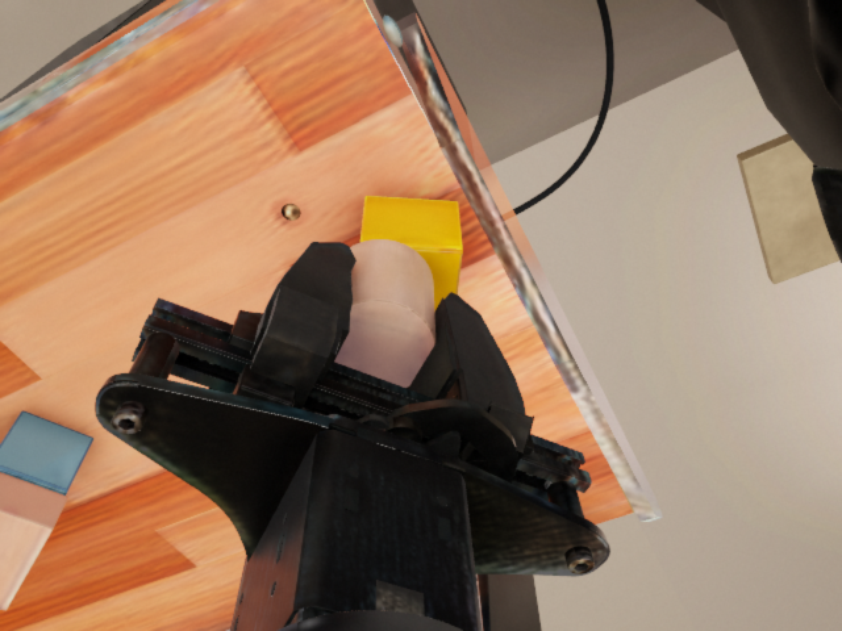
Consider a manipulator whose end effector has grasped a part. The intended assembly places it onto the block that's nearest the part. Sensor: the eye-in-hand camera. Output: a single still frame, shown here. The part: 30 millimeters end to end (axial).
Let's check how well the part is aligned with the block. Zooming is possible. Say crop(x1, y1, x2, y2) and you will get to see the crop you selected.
crop(240, 150, 480, 390)
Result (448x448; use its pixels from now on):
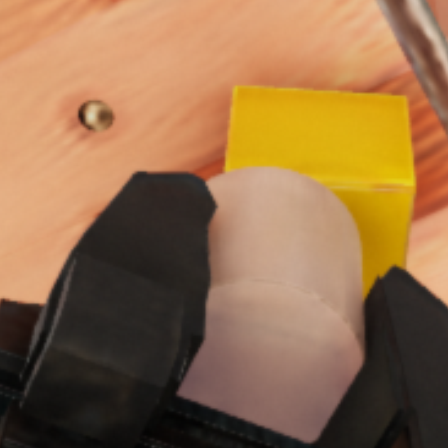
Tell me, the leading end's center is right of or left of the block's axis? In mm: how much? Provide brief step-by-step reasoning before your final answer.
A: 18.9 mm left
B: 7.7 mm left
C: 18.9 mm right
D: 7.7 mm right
Leading end at x=264, y=250, block at x=314, y=256
Gap along the axis ≈ 7.0 mm
Pushed straight on, it lands at x=265, y=224
Its miss has a component of 50.0 px left
Scale that way ≈ 6.46 px/mm
Offset = 50.0 / 6.46 = 7.7 mm
=> B
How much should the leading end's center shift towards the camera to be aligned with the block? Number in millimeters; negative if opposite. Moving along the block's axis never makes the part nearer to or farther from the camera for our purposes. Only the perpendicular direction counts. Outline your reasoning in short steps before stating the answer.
Leading end at x=264, y=250, block at x=314, y=256
Gap along the axis ≈ 7.0 mm
Pushed straight on, it lands at x=265, y=224
Its miss has a component of 29.6 px towards the camera
Scale that way ≈ 5.4 px/mm
Offset = 29.6 / 5.4 = 5.5 mm
=> -5.5
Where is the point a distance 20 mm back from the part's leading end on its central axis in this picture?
x=258, y=327
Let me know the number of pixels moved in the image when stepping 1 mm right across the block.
6.4
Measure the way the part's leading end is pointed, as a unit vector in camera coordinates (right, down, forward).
[-0.01, -0.57, 0.82]
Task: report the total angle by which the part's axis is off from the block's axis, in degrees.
2
